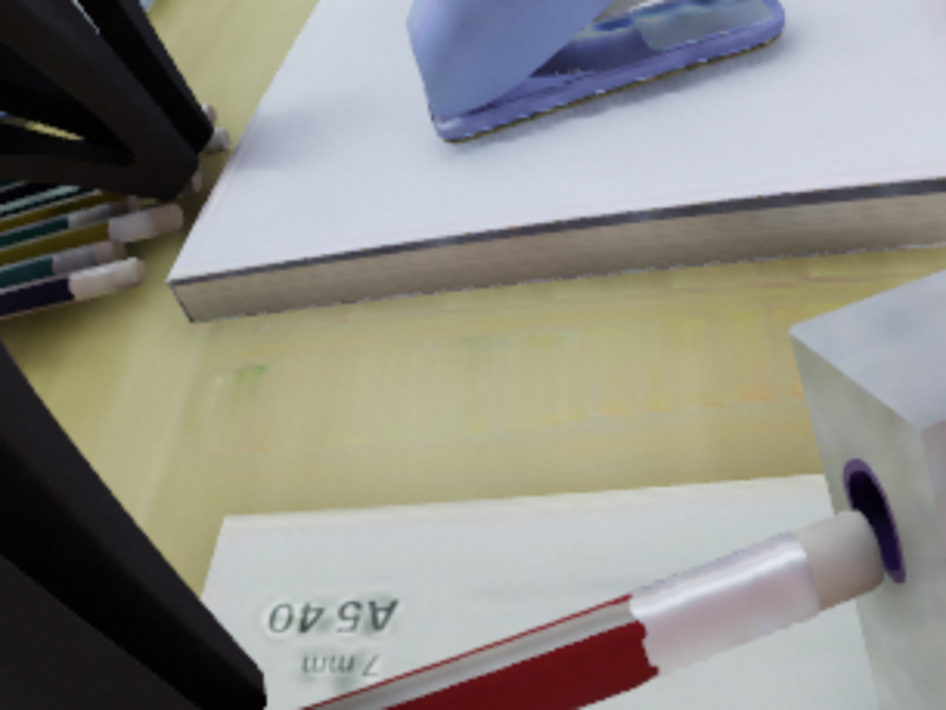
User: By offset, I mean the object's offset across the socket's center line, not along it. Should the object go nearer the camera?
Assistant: Yes
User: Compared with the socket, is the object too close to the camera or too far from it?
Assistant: Too far
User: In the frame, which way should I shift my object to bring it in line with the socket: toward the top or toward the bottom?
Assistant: top
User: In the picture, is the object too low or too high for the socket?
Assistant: It's too low in the picture.
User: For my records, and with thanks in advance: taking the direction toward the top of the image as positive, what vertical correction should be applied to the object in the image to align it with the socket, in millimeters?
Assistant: +1.7 mm
